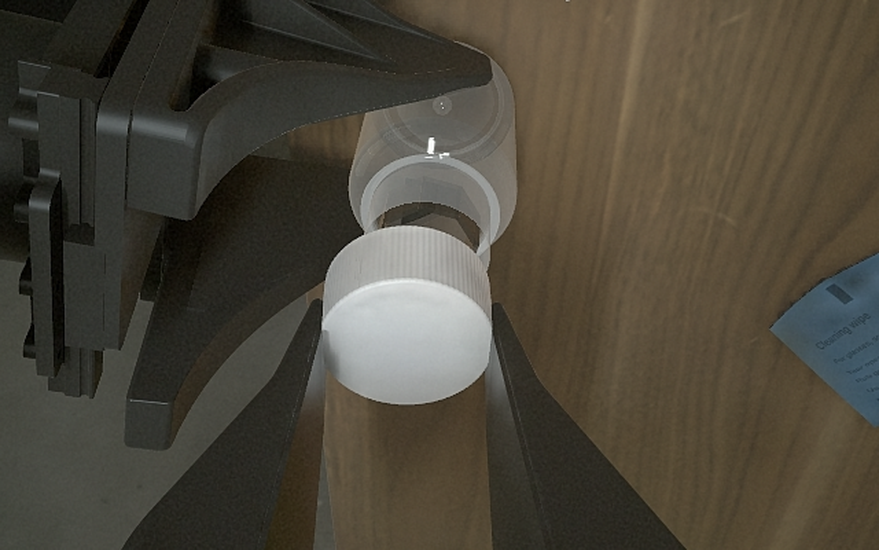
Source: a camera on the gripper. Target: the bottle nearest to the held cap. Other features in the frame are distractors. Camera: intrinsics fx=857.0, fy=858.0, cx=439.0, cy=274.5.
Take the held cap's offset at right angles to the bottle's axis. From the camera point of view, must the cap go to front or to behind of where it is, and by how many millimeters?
To behind, 5.1 mm

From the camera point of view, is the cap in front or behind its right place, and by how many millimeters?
In front, 5.1 mm

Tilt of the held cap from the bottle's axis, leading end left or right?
Left

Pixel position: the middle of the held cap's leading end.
(407, 291)

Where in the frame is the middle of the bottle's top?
(426, 248)

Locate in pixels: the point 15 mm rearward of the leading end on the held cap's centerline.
(406, 337)

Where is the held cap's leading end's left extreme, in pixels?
(324, 285)

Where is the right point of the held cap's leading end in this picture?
(488, 296)

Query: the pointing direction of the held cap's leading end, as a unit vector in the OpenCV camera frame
[-0.02, -0.64, 0.77]

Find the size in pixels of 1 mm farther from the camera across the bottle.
3.2

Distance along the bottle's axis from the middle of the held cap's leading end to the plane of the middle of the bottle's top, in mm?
22.6 mm

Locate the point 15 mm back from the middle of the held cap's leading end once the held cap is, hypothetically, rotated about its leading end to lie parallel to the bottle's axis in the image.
(401, 337)

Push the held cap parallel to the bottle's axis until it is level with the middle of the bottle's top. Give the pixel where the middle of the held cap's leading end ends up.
(414, 231)

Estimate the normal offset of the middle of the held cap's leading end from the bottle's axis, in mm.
6.1 mm
